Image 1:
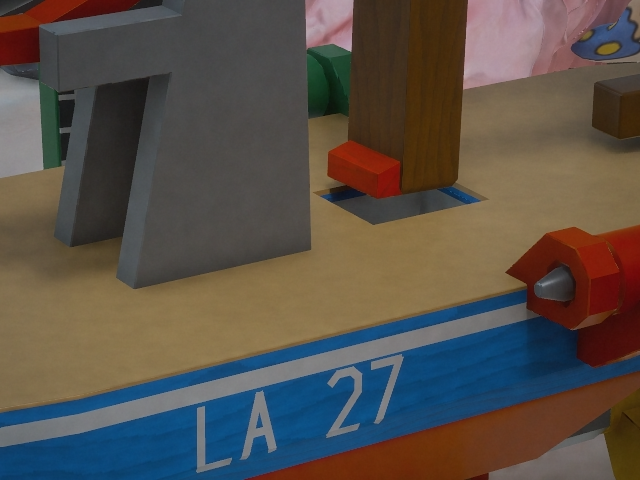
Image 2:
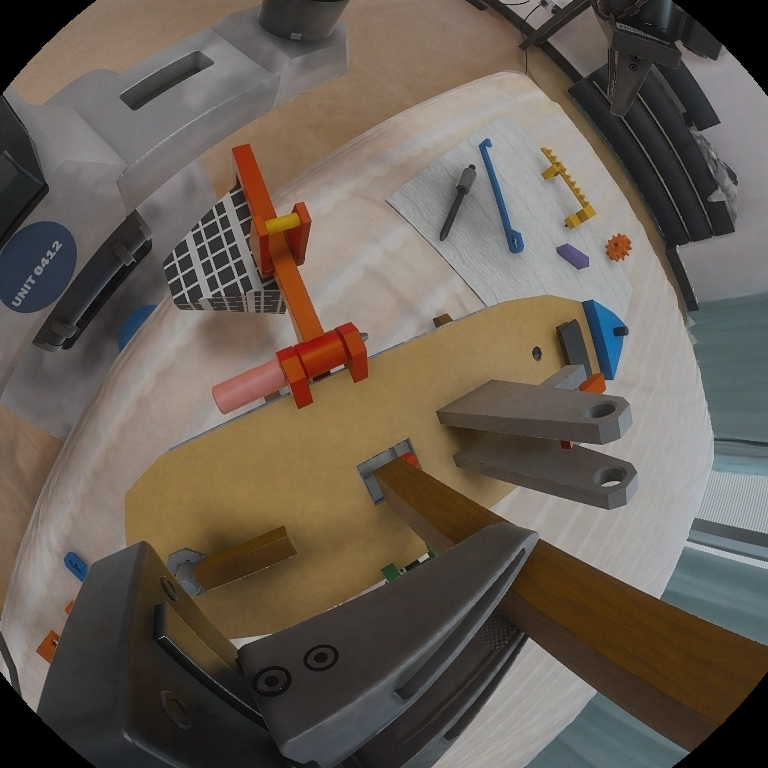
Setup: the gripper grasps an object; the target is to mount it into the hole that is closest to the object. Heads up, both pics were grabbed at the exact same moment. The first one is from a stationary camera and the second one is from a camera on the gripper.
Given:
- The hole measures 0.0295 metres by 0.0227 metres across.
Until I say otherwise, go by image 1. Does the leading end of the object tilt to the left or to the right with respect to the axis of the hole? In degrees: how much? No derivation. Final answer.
Left, 1 degree
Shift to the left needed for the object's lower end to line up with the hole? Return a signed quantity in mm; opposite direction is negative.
-2
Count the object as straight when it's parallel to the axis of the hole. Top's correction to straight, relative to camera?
3° toward the camera.
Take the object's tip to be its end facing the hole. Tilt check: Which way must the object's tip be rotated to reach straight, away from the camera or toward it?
The tip must be rotated 3° away from the camera.
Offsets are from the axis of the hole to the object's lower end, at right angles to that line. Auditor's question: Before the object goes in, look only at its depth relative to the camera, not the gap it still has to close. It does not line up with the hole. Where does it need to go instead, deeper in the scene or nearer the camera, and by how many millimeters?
Nearer the camera, 2 mm
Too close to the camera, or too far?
Too far.
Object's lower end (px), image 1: (390, 181)
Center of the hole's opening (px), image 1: (400, 195)
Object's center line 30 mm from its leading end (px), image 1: (396, 53)
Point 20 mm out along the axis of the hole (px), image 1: (403, 112)
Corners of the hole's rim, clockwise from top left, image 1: (313, 192), (426, 168), (488, 199), (373, 224)
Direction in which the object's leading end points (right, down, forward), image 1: [-0.04, 0.95, 0.31]
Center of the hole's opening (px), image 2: (392, 472)
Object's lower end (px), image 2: (397, 477)
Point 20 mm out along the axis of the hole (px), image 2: (409, 482)
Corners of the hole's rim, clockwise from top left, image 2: (356, 466), (409, 437), (424, 476), (375, 505)
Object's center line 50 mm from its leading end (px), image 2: (446, 514)
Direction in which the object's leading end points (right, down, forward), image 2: [-0.34, -0.04, 0.94]
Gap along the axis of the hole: 3 mm
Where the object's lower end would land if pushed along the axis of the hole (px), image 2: (395, 476)
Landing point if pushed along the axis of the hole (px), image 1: (390, 192)
